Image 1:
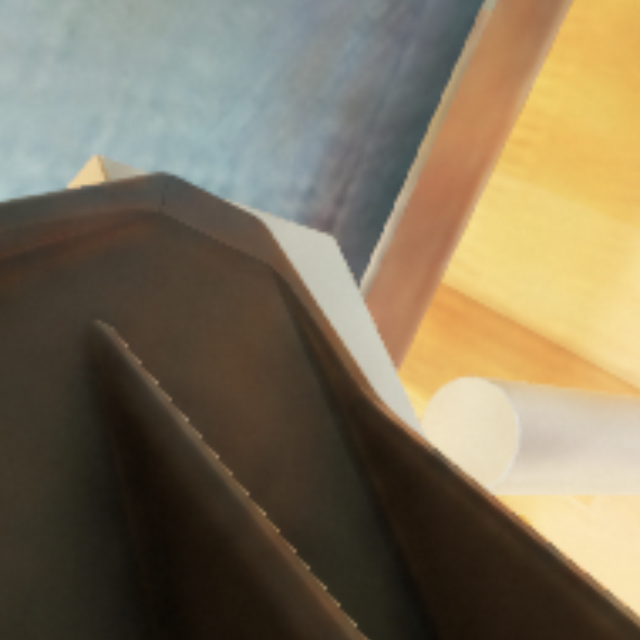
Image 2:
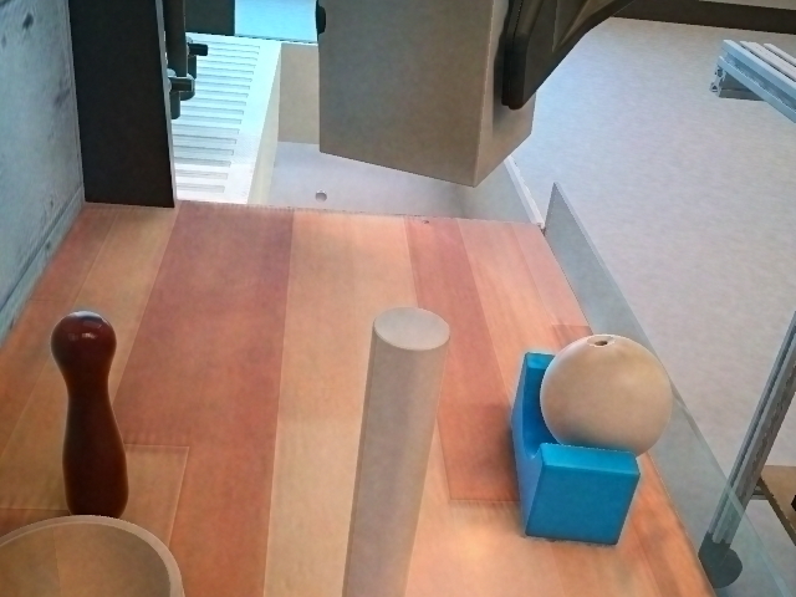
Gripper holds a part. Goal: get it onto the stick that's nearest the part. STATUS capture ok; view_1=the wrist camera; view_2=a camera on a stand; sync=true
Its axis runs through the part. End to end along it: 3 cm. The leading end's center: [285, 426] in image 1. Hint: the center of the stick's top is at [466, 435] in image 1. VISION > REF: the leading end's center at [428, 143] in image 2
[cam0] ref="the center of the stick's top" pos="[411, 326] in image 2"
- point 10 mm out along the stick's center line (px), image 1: [417, 431]
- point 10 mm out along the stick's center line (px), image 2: [418, 280]
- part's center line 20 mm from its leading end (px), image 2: [436, 26]
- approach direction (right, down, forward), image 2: [-0.11, 0.85, 0.51]
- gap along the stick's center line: 36 mm
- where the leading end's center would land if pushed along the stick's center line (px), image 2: [405, 318]
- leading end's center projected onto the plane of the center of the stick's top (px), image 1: [486, 439]
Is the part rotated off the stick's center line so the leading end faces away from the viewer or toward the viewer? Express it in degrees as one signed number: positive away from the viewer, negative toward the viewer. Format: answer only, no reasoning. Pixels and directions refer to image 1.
+1
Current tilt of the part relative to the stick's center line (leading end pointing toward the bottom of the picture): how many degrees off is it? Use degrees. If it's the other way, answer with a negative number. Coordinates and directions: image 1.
+3
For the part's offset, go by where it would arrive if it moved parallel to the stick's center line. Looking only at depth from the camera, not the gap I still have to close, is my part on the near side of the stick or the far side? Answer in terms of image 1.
It's on the near side.
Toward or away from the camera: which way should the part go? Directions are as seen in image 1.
Away from the camera
